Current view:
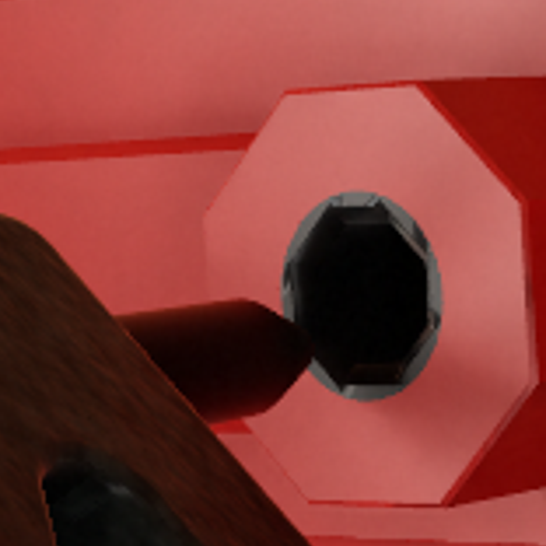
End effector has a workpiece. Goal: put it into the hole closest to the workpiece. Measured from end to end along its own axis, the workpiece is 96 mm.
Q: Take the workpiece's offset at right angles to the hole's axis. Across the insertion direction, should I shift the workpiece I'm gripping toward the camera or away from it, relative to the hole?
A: I should shift it toward the camera.
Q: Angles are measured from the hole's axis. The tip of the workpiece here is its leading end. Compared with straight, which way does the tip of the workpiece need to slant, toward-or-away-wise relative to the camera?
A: Toward the camera
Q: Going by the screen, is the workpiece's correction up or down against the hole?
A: The correction is up on the screen.
